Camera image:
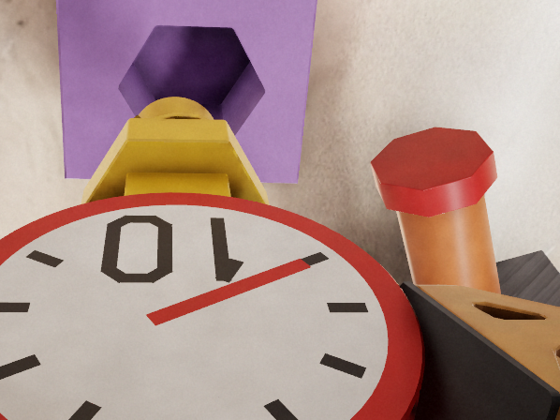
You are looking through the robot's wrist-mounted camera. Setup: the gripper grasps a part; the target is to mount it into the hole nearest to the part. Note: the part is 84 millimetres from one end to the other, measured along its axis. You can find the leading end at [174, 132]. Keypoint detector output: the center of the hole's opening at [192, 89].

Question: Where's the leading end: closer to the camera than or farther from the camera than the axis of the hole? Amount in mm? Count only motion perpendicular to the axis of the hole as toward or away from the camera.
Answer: 0.1 mm farther
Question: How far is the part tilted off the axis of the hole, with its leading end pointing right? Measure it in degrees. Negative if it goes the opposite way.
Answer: -0.8
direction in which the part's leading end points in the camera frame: [-0.06, -0.44, 0.90]
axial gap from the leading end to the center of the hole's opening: 19.9 mm
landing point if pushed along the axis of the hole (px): [175, 90]
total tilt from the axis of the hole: 0.9 deg
